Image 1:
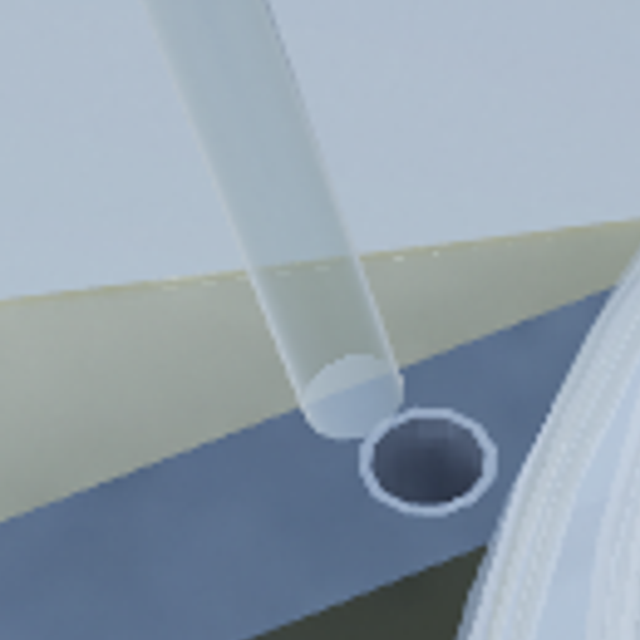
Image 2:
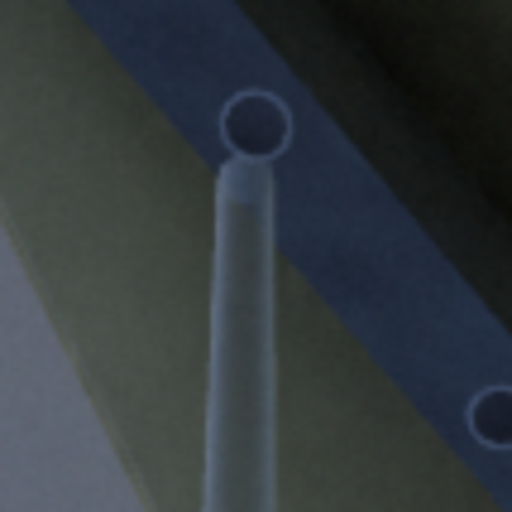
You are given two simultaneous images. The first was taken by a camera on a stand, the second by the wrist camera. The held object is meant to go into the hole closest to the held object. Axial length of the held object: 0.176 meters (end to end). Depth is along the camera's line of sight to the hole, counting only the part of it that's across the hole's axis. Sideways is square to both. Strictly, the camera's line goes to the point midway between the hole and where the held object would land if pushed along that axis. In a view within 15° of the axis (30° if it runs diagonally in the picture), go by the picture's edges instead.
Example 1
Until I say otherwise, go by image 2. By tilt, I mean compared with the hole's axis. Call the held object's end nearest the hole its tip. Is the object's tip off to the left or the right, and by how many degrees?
The left, 11°
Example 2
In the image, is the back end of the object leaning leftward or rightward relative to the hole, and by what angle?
Rightward, 11°
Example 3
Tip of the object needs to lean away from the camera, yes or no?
Yes
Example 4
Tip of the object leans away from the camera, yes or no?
No
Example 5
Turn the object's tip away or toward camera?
away
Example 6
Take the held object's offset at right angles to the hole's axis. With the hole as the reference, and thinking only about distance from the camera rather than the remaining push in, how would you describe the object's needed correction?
Closer to the camera
